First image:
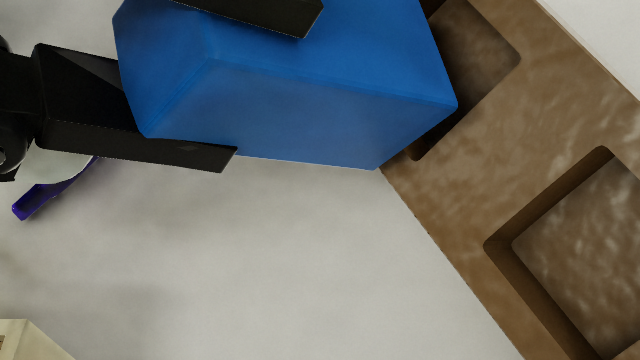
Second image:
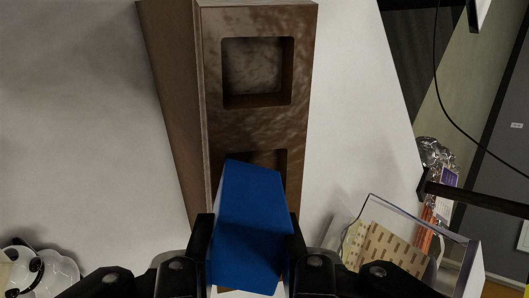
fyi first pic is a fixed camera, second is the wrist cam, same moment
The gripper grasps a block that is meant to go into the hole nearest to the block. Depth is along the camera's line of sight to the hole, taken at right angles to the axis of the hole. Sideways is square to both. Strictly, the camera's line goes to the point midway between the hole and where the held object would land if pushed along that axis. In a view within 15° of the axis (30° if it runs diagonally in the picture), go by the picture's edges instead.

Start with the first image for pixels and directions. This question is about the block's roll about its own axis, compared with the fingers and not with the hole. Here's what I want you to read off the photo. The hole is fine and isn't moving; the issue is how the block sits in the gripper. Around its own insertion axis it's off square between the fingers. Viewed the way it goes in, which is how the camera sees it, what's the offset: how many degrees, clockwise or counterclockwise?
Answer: 15 degrees clockwise
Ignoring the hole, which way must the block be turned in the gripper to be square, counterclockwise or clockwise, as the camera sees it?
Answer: It must be turned counterclockwise in the gripper.
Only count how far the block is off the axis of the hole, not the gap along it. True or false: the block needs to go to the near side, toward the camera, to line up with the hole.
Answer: True
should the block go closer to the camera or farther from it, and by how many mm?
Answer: closer to the camera, 0.9 mm
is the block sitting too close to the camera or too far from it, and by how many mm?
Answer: too far from the camera, 0.9 mm
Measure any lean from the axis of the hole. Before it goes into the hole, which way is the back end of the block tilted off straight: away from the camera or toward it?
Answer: The back end is tilted 16° away from the camera.
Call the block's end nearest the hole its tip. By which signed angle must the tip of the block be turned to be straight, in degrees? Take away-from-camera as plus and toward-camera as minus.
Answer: +16°
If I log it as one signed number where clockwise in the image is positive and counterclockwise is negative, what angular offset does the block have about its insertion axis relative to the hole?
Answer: 16°
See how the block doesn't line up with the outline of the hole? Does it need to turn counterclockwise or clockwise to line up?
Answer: counterclockwise
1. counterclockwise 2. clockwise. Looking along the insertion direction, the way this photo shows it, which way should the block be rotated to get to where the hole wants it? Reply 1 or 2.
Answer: 1
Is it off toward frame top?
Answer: No
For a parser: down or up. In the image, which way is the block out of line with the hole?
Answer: down
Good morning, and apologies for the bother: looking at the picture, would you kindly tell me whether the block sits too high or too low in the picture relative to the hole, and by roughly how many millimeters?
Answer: Too low, by 7.4 mm
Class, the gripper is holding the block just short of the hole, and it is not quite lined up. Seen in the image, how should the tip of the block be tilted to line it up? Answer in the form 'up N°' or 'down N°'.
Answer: down 6°
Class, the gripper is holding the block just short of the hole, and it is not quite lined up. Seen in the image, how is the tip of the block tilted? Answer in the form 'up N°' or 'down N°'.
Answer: up 6°
